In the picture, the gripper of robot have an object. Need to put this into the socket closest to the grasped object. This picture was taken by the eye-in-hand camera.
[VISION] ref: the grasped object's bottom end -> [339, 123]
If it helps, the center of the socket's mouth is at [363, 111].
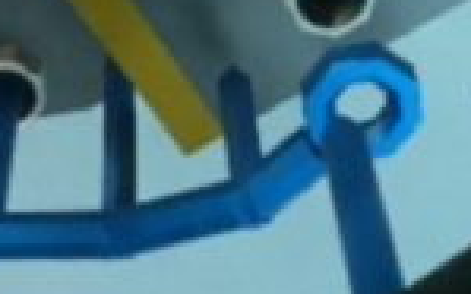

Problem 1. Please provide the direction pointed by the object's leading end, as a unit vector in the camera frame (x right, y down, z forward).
[-0.15, -0.38, 0.91]
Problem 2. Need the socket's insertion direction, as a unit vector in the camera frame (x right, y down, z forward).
[-0.16, -0.38, 0.91]
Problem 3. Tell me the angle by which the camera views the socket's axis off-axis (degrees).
33 deg
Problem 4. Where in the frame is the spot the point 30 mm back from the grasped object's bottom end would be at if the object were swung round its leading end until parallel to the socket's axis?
[376, 265]
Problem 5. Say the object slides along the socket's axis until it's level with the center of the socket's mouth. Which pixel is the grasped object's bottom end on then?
[332, 95]
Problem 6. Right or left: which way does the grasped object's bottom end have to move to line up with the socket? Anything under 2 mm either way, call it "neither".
Right
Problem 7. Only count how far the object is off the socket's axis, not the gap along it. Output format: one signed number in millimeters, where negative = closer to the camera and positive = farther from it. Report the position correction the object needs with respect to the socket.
3.7
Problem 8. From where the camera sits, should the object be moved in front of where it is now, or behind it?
behind
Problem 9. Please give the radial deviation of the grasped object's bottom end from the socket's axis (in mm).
5.1 mm
